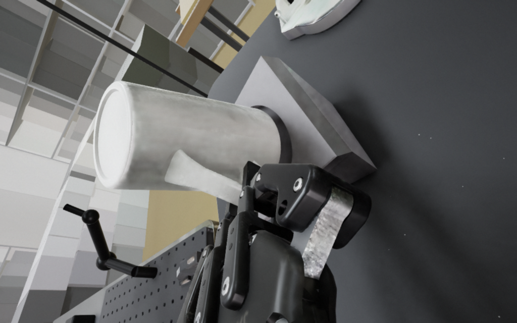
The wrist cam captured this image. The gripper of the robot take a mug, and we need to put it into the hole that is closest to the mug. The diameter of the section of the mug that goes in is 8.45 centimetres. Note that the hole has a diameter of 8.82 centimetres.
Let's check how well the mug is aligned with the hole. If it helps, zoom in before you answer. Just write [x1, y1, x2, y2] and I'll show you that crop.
[40, 40, 320, 320]
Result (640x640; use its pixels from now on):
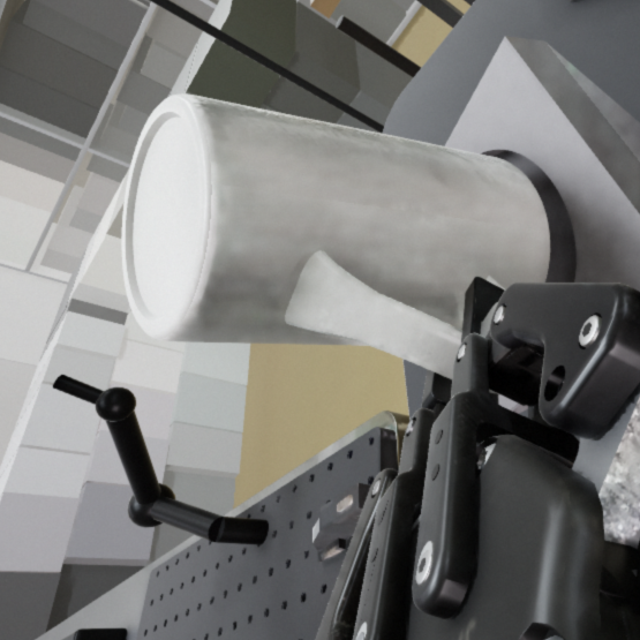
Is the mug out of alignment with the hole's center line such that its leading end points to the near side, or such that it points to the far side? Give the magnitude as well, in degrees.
Far side, 8°
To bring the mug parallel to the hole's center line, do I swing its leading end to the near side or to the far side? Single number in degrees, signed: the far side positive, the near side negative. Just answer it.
-8
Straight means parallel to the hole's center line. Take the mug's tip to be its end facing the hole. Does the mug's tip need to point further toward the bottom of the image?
No
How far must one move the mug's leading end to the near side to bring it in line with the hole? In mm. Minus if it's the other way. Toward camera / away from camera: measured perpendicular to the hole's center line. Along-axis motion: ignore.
-0.3
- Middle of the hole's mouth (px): (502, 247)
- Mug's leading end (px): (475, 252)
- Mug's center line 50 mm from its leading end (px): (382, 241)
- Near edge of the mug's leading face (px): (552, 240)
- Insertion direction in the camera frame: [0.74, -0.18, 0.65]
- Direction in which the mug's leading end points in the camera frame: [0.67, 0.05, 0.74]
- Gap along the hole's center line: 16.5 mm
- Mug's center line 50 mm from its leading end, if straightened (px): (375, 271)
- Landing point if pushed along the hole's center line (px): (502, 246)
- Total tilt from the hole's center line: 14°
